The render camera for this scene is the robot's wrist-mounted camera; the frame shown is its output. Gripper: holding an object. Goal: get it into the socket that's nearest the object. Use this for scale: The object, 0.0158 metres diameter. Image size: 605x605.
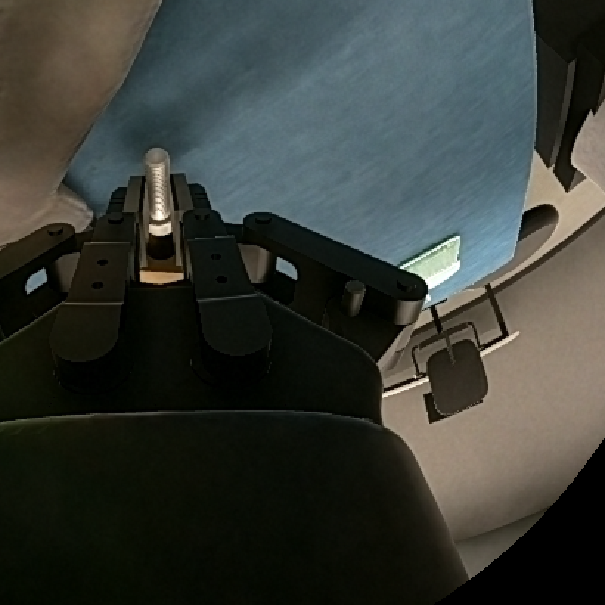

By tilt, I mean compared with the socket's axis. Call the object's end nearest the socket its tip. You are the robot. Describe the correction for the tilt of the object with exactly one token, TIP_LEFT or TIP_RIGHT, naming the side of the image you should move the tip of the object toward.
TIP_RIGHT
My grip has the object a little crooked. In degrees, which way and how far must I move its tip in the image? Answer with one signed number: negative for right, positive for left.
-7°
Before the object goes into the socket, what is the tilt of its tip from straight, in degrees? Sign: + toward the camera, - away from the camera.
-6°
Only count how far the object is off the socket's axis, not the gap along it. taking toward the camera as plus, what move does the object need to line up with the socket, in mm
+10.8 mm
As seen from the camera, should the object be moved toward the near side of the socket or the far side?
near
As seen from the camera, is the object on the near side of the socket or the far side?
far
